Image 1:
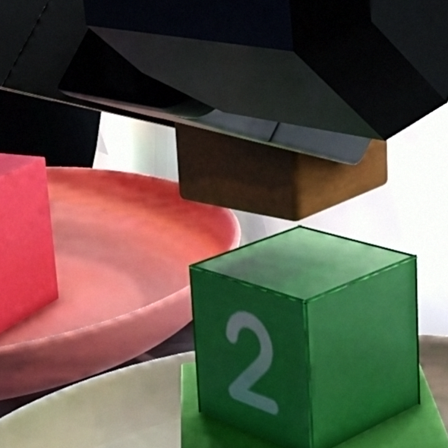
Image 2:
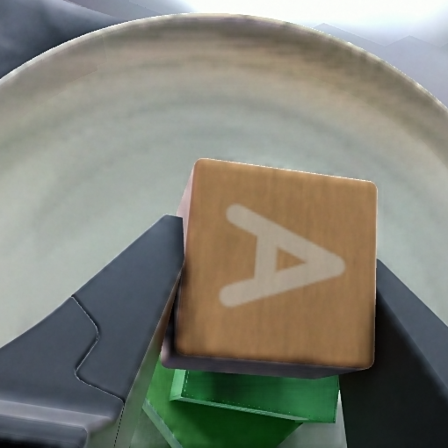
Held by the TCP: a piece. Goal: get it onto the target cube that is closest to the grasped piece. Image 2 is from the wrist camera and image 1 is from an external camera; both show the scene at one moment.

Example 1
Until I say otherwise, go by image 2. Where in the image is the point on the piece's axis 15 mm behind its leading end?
(264, 278)
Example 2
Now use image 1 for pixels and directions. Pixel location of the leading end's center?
(284, 192)
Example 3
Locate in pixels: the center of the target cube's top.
(302, 261)
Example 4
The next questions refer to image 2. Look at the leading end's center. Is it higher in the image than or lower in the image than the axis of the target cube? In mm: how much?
5.3 mm higher
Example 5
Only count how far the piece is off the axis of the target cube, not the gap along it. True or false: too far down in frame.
False
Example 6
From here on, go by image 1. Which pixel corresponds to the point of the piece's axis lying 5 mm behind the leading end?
(283, 167)
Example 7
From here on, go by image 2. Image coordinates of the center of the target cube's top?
(272, 330)
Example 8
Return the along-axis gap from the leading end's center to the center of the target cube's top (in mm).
11.1
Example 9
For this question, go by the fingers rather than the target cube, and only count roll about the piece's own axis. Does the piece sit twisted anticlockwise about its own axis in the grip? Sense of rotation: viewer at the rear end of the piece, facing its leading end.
yes
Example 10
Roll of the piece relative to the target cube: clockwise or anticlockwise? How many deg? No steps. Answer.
6° anticlockwise
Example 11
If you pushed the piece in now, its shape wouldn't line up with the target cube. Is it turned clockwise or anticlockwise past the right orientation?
It's turned anticlockwise past it.
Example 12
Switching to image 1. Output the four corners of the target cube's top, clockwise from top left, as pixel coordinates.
(185, 267), (299, 226), (420, 256), (304, 303)
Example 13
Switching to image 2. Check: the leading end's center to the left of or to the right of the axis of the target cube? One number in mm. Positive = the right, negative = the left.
-7.3
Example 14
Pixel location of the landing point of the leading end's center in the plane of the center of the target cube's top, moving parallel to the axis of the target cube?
(236, 302)
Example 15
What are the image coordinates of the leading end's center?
(247, 293)
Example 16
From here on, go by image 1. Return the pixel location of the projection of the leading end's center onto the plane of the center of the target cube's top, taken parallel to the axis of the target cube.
(286, 247)
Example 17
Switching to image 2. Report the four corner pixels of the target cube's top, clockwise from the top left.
(210, 239), (355, 270), (335, 424), (179, 397)
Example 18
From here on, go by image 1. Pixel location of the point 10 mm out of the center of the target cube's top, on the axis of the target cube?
(299, 210)
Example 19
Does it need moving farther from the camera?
No.
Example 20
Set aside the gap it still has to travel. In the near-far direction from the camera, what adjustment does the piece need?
Move it nearer the camera.
